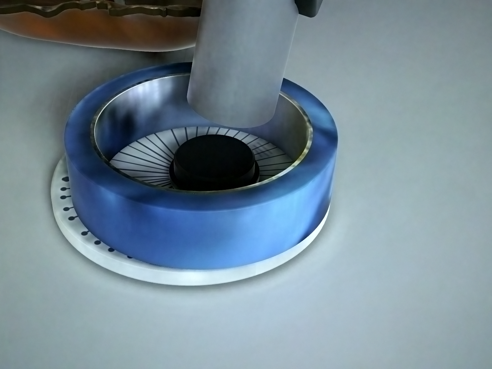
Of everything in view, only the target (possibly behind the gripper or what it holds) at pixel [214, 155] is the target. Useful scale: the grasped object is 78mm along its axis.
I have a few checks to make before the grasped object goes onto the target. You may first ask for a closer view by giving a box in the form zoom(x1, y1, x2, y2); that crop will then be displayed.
zoom(100, 0, 370, 270)
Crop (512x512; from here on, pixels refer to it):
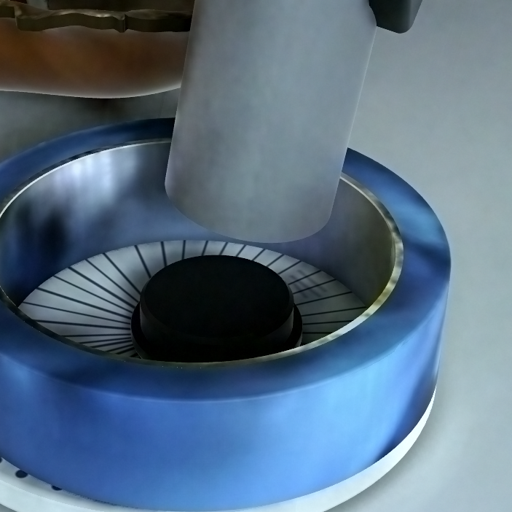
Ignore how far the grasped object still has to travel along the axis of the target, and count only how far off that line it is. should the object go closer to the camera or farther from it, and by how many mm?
closer to the camera, 4 mm
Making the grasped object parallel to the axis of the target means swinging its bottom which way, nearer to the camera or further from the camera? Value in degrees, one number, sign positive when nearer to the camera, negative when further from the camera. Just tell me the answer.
+1
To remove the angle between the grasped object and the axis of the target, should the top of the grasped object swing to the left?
Yes
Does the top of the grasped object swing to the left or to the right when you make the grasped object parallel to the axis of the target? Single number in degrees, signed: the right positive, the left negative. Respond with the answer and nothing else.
-9
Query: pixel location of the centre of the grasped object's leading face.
(248, 194)
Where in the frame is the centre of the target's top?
(217, 294)
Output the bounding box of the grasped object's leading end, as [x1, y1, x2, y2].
[164, 149, 331, 242]
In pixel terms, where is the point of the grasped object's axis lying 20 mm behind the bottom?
(268, 99)
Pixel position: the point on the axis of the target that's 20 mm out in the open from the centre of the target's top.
(218, 205)
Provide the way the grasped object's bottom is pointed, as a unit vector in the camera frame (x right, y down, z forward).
[-0.19, 0.78, 0.60]
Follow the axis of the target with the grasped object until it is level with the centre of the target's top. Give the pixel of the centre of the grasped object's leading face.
(246, 283)
